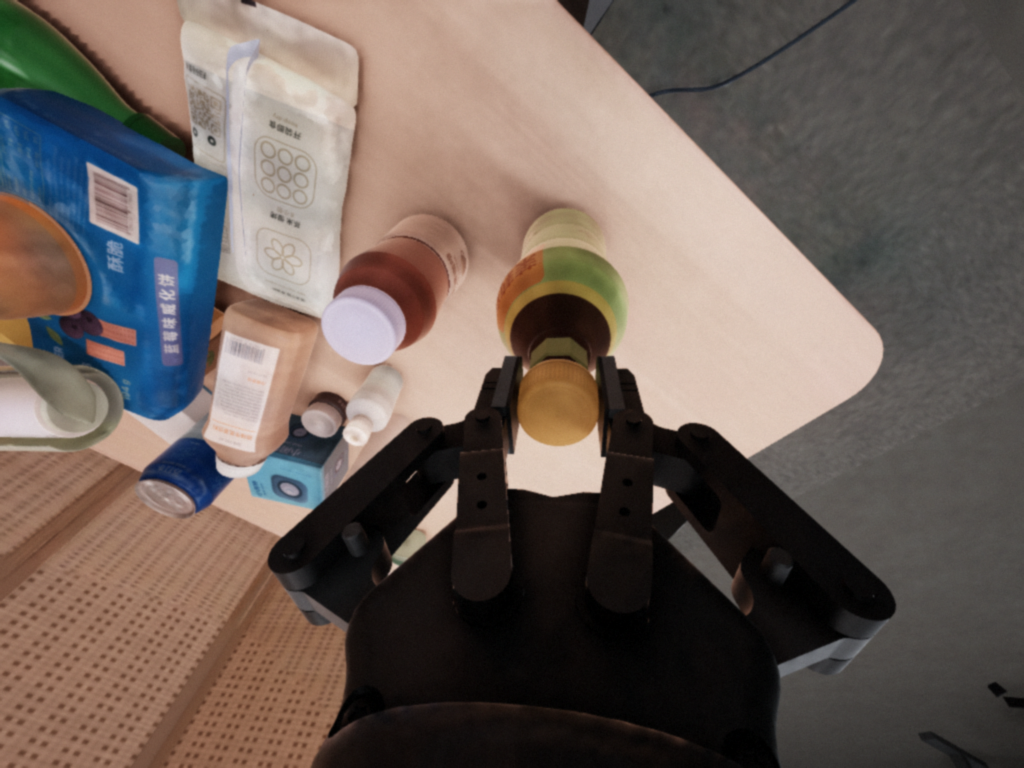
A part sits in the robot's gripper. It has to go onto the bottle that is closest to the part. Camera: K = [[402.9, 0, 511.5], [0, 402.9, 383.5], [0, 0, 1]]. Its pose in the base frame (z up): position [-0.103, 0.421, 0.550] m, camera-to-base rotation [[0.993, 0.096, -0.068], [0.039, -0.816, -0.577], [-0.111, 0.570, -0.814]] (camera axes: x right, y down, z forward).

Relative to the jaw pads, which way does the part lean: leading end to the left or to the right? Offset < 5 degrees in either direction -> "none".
none
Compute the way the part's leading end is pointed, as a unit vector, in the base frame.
[0.01, -0.09, -1.00]
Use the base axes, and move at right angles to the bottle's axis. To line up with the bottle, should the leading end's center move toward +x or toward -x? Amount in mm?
0.0 mm
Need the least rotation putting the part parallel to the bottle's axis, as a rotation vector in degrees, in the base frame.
[5, 0, 0]
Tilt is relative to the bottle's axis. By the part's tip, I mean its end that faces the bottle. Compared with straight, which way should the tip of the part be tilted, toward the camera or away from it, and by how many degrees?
Toward the camera, 5.0°
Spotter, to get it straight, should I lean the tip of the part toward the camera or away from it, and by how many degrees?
Toward the camera, 5.0°
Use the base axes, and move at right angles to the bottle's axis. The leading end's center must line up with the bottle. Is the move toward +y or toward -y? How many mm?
+y, 0.3 mm
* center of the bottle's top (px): (558, 377)
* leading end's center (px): (558, 392)
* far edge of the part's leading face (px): (557, 424)
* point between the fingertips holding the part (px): (558, 383)
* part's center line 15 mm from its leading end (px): (557, 413)
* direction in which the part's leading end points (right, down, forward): [0.12, -0.50, 0.86]
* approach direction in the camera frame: [0.11, -0.57, 0.81]
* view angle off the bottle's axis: 33.9 degrees
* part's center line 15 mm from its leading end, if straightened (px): (557, 416)
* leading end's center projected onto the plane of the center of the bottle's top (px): (558, 378)
